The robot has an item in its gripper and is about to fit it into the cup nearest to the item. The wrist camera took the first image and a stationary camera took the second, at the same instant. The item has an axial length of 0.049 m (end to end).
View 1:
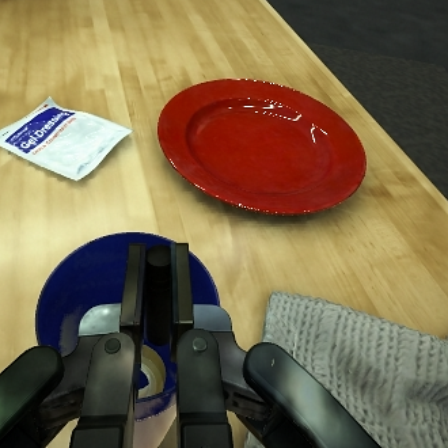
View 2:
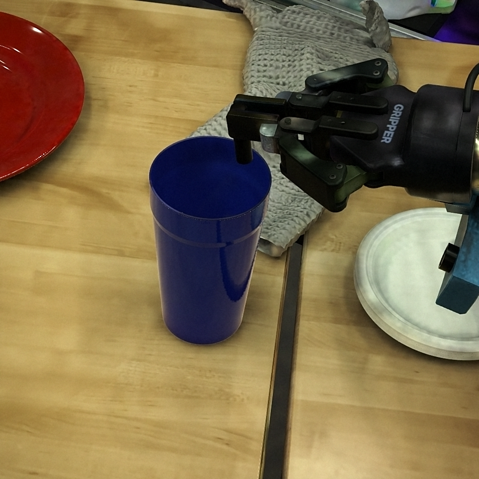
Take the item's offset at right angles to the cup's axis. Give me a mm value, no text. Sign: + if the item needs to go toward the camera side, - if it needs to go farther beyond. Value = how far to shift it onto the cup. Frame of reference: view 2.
7.2
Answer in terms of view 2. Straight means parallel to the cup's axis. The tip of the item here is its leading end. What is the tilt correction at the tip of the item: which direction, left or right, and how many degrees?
Left, 8°
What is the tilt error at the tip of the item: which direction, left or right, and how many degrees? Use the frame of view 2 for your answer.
Right, 8°
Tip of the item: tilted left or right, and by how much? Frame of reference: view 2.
Right by 8°
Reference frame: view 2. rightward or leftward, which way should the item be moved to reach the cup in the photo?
leftward
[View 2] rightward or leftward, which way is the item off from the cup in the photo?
rightward
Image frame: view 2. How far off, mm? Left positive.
-23.2 mm
